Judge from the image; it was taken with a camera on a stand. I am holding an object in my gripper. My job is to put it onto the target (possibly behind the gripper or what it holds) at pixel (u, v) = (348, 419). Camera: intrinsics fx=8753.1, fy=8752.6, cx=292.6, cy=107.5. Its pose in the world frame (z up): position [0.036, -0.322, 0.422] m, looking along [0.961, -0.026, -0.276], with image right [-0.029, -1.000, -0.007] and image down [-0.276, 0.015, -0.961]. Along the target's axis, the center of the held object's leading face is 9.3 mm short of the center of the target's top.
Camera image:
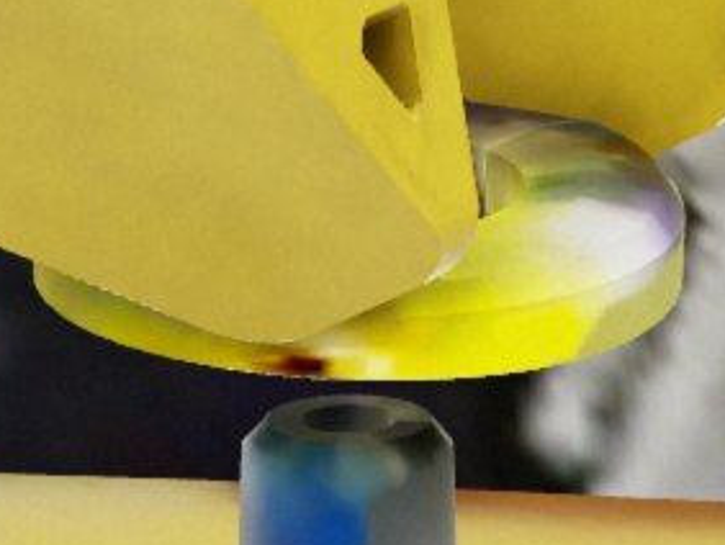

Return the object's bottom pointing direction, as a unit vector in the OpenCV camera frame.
[-0.02, 0.96, 0.29]
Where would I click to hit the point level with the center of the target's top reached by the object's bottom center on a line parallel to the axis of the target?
(365, 437)
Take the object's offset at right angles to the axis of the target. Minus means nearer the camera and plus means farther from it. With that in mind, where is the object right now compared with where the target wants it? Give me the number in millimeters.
-3.3 mm
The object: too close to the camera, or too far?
Too close
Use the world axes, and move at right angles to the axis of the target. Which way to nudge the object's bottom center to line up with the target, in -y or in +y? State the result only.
+y
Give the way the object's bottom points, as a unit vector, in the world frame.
[0.02, 0.02, -1.00]
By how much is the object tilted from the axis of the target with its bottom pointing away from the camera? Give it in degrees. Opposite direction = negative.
1
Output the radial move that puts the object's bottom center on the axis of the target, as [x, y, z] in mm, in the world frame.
[3.3, 0.8, 0.0]
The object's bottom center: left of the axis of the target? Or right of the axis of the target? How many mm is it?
right, 0.9 mm
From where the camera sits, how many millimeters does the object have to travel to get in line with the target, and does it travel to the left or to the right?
0.9 mm, to the left
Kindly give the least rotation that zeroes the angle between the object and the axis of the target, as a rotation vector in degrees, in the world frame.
[-1, 1, 0]
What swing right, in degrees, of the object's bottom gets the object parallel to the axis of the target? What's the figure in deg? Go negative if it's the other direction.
1
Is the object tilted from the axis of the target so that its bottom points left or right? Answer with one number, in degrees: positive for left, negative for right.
1
